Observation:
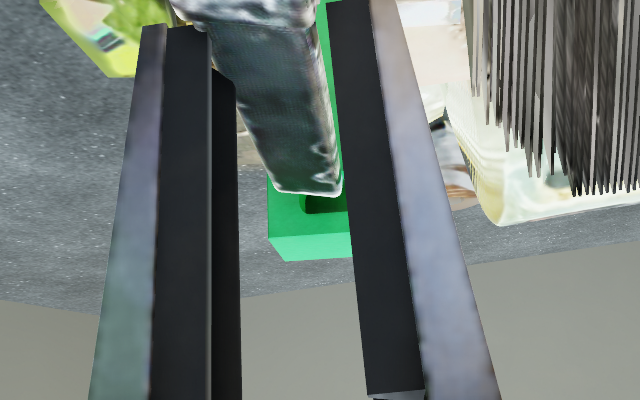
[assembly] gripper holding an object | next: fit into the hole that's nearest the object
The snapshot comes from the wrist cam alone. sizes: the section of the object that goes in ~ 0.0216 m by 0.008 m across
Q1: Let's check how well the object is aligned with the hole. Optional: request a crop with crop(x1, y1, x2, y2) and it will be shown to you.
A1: crop(200, 50, 450, 300)
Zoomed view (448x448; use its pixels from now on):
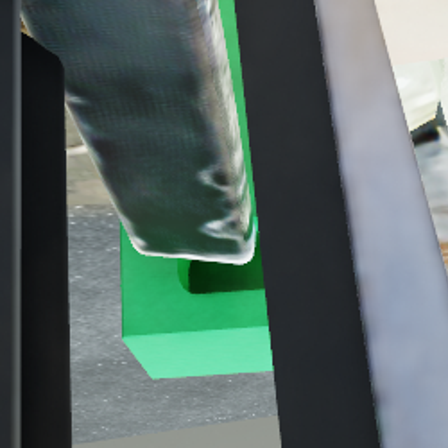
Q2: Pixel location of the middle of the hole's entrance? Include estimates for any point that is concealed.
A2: (253, 252)
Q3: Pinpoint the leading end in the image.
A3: (196, 242)
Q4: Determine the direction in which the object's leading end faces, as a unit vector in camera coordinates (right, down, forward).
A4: [0.10, 0.32, 0.94]
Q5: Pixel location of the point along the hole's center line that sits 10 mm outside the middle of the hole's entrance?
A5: (249, 234)
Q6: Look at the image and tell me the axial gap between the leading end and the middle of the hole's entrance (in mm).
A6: 2.4 mm
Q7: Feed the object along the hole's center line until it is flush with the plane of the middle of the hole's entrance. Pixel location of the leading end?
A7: (198, 246)
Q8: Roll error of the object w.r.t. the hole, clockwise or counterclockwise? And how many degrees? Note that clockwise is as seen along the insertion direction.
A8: clockwise, 10°
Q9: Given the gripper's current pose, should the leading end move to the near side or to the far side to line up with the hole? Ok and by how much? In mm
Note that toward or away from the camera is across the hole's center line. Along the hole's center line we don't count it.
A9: near side, 3.9 mm
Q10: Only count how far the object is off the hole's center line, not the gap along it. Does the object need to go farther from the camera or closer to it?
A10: Closer to the camera, by 3.9 mm.
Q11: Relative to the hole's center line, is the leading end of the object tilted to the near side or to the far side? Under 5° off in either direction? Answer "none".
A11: none
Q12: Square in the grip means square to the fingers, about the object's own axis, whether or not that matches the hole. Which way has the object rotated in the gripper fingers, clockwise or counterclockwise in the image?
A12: Clockwise
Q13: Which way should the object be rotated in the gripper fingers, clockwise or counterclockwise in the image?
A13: Counterclockwise
